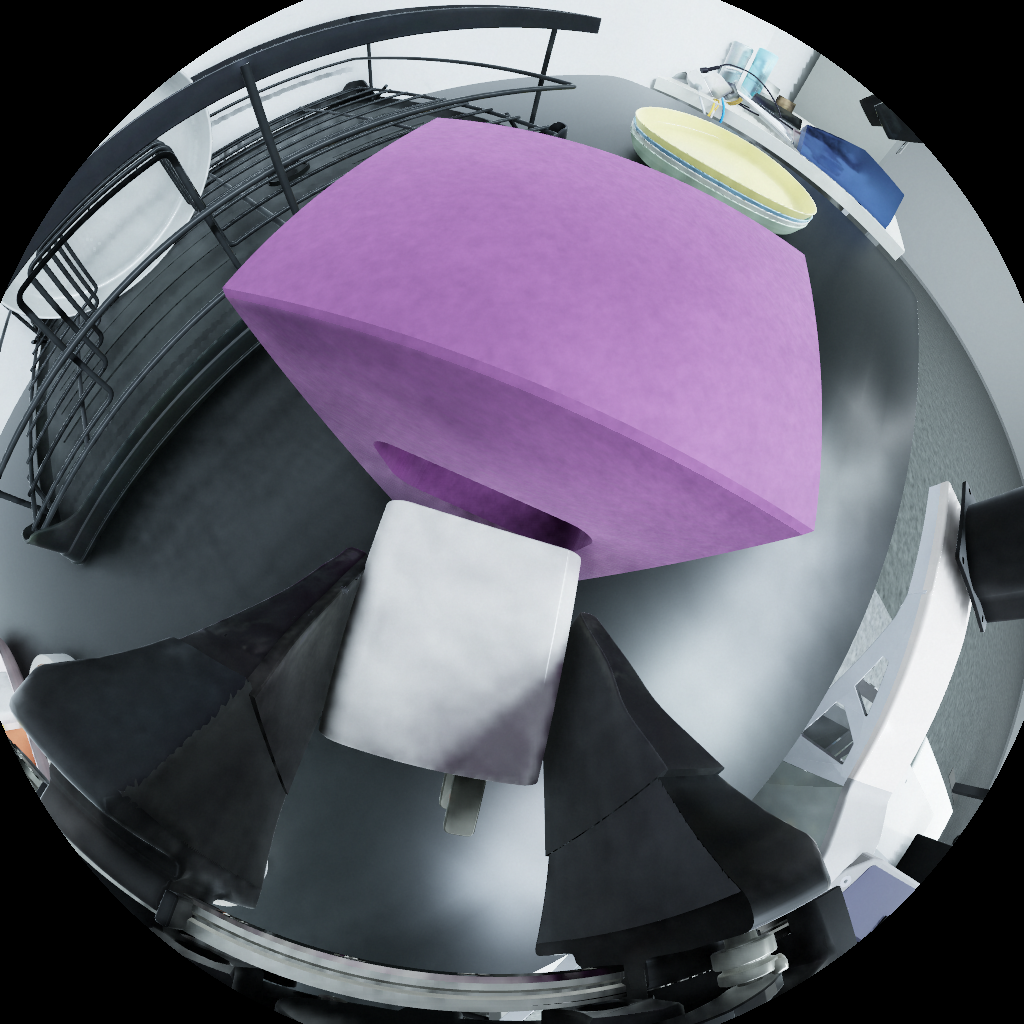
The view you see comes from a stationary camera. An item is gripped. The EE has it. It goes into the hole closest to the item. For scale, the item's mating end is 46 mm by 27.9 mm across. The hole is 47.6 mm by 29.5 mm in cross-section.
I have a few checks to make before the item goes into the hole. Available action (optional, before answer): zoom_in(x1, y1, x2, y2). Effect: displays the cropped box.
zoom_in(350, 290, 900, 840)
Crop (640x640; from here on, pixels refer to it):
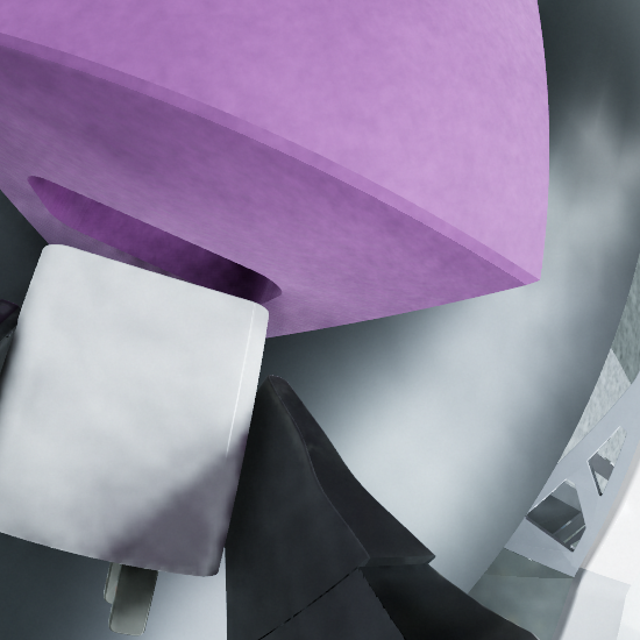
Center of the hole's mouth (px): (151, 247)
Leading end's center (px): (151, 296)
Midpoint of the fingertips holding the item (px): (128, 381)
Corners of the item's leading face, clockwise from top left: (40, 236), (280, 308), (233, 339), (49, 284)
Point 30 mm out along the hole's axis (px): (81, 399)
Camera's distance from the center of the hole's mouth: 8.1 cm
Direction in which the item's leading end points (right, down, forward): [0.22, -0.88, 0.42]
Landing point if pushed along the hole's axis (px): (164, 267)
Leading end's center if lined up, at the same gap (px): (135, 280)
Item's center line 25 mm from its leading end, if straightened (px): (101, 407)
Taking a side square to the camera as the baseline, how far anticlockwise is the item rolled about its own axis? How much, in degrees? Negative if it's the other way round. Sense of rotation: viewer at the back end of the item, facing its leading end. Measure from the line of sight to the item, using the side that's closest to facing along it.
-4
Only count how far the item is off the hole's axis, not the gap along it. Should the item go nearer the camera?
Yes
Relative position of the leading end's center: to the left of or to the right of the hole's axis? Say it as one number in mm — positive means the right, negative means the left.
4
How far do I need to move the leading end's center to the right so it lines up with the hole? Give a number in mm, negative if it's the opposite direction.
-4
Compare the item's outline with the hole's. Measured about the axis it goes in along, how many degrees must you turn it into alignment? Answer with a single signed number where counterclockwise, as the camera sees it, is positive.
+5 degrees
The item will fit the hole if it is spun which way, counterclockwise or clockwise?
counterclockwise
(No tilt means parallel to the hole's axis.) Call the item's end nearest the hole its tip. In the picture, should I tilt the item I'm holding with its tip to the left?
No
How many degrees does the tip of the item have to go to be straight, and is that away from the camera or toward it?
13°, toward the camera
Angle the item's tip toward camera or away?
toward
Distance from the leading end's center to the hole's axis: 12 mm
